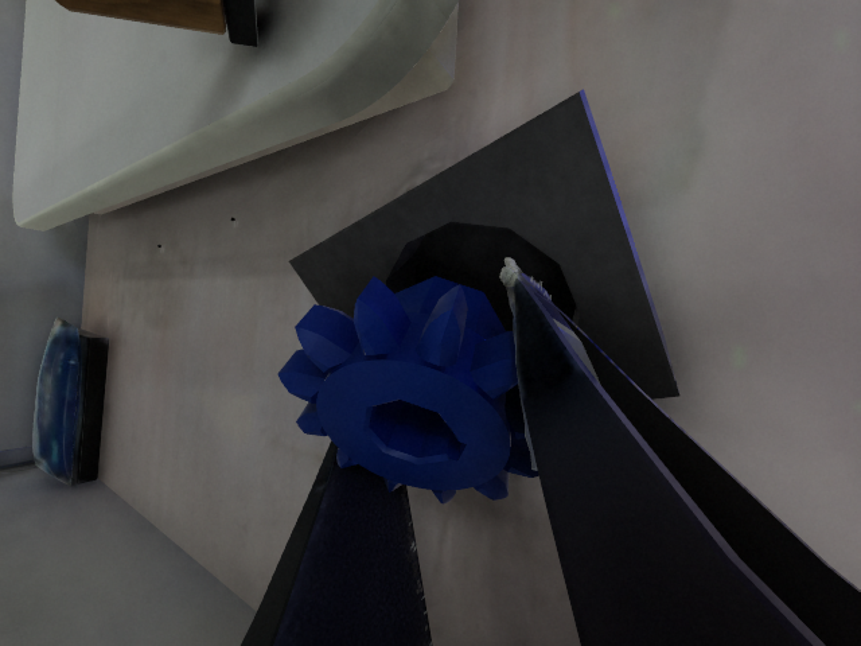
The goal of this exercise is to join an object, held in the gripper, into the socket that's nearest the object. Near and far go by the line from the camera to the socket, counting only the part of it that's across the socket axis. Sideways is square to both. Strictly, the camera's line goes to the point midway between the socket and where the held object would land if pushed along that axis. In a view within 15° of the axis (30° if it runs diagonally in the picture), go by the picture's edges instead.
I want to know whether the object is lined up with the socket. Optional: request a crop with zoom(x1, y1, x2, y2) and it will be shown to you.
zoom(270, 110, 650, 490)
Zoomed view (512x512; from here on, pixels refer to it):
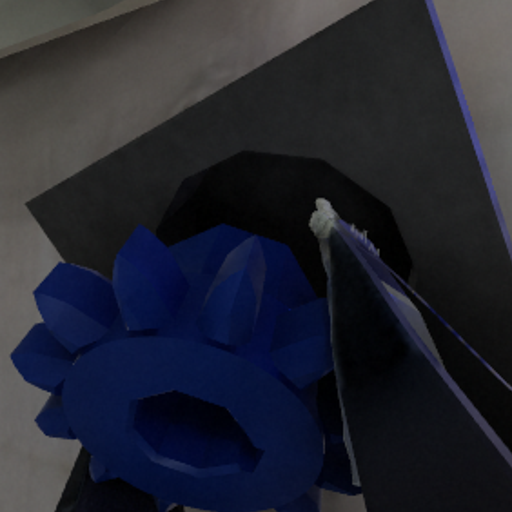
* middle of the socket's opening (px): (273, 281)
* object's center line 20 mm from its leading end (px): (206, 378)
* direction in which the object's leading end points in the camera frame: [0.23, -0.59, 0.78]
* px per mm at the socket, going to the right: 5.7
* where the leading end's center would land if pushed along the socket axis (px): (242, 282)
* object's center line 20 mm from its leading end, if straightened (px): (188, 369)
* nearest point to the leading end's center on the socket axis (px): (267, 293)

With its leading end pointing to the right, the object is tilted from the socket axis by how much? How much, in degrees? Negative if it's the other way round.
-8

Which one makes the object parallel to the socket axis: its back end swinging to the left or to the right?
left

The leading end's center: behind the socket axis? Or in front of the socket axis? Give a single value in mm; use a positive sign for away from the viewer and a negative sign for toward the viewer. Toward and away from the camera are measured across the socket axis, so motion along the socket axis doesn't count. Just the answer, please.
4

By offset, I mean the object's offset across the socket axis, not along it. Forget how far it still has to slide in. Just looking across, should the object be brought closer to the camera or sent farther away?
closer

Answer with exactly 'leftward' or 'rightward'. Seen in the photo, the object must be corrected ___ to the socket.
rightward
